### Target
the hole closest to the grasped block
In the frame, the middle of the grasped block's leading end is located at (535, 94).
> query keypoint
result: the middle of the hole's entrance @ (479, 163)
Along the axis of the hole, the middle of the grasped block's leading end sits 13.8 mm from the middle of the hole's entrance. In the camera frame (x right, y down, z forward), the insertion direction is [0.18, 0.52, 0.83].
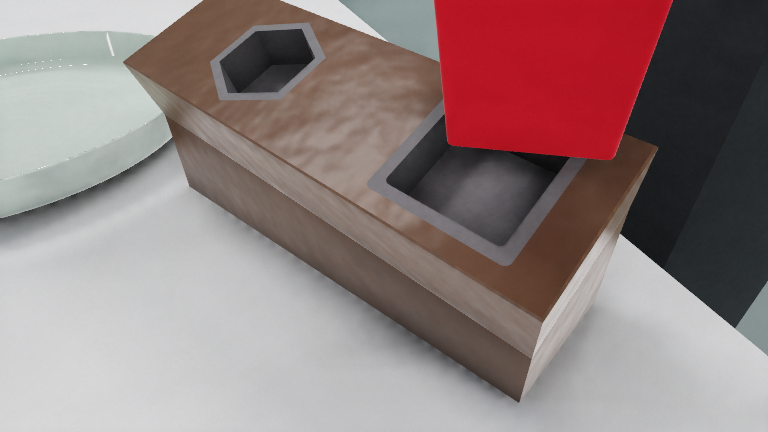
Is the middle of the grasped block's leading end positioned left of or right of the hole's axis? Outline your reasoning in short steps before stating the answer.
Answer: Leading end at (535, 94), hole at (479, 163)
Gap along the axis ≈ 13.8 mm
Pushed straight in, it lands at (529, 139)
Its miss has a component of 49.1 px right
Scale that way ≈ 4.53 px/mm
Offset = 49.1 / 4.53 = 10.8 mm
So: right

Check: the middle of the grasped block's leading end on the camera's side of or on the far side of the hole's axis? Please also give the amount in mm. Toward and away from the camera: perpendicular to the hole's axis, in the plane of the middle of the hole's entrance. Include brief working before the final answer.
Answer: Leading end at (535, 94), hole at (479, 163)
Gap along the axis ≈ 13.8 mm
Pushed straight in, it lands at (529, 139)
Its miss has a component of 25.0 px away from the camera
Scale that way ≈ 3.45 px/mm
Offset = 25.0 / 3.45 = 7.2 mm
So: 7.2 mm to the far side

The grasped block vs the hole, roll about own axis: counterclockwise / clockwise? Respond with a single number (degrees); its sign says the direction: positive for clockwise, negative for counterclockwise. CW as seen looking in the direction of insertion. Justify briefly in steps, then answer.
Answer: Across its leading end, its midline runs from (460, 90) to (617, 99)
Matched to the hole, that would run from (471, 70) to (608, 123)
So it's rolled about 24° counterclockwise
So: -24

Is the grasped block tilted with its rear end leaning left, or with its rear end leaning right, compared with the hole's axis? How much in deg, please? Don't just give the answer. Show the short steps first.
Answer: Leading end at (535, 94)
10 mm back along its center line: (540, 55)
If it were straight, that would be at (539, 55)
The difference has a component of 0.2 px right
At about 5.63 px/mm, that's 0.2 / 5.63 = 0.0 mm
Its rear end leans asin(0.0 / 10) = 0° that way
So: 0 deg
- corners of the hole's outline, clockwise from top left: (461, 95), (579, 144), (502, 248), (383, 181)
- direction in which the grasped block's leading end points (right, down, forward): [0.18, 0.52, 0.83]
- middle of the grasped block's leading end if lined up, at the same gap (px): (478, 121)
